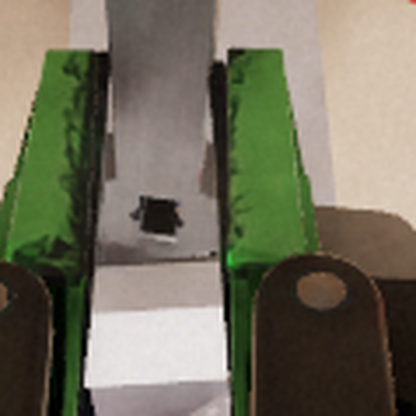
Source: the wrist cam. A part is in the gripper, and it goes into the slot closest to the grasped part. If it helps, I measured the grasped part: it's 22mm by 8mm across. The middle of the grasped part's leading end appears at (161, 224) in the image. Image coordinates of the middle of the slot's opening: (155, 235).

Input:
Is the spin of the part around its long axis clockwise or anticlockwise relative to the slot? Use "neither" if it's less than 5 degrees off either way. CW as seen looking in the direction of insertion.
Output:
clockwise
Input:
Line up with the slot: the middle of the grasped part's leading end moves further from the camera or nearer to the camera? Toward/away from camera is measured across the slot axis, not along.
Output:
further
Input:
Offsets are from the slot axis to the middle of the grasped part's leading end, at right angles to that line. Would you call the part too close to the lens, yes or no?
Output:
Yes
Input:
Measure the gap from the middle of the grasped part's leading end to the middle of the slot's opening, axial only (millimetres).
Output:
34 mm
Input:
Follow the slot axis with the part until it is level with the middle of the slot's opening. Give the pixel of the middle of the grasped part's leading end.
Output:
(162, 285)
